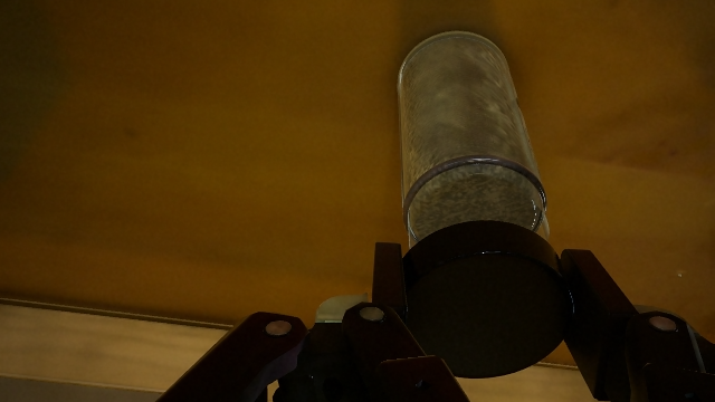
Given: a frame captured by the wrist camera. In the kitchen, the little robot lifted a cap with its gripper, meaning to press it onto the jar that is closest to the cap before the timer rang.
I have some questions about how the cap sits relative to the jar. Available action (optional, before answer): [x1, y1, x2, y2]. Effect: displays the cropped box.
[300, 130, 570, 400]
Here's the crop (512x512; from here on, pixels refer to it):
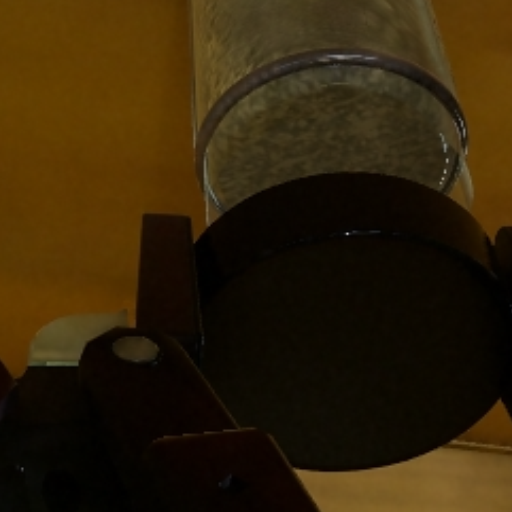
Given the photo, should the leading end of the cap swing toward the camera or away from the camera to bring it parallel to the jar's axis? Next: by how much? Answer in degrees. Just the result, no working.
7.4° toward
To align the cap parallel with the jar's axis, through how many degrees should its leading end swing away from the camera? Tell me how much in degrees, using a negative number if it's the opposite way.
-7.4
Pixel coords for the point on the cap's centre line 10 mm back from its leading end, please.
(345, 350)
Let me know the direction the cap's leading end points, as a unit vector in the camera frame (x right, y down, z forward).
[0.02, -0.58, 0.82]
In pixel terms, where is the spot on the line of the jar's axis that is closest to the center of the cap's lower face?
(354, 312)
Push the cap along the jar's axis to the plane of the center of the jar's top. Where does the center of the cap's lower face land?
(320, 197)
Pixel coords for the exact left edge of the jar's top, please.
(207, 228)
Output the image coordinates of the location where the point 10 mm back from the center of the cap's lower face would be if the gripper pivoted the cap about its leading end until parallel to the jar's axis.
(343, 356)
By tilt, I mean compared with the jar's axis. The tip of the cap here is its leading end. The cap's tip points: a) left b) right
a
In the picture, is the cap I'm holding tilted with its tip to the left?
Yes
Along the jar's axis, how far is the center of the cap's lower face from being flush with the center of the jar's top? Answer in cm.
2.0 cm
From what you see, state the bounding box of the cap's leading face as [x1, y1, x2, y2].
[174, 170, 499, 408]
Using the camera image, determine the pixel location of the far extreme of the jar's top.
(350, 294)
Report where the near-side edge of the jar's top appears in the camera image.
(324, 114)
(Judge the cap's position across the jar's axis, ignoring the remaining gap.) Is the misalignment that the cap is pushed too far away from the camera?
No
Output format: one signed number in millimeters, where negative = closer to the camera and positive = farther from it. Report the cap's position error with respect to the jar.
-4
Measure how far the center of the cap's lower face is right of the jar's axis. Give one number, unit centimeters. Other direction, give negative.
-0.2
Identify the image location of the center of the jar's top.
(338, 211)
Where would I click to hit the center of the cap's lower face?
(335, 298)
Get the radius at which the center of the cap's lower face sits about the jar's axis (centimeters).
0.4
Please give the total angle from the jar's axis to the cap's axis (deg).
7.7
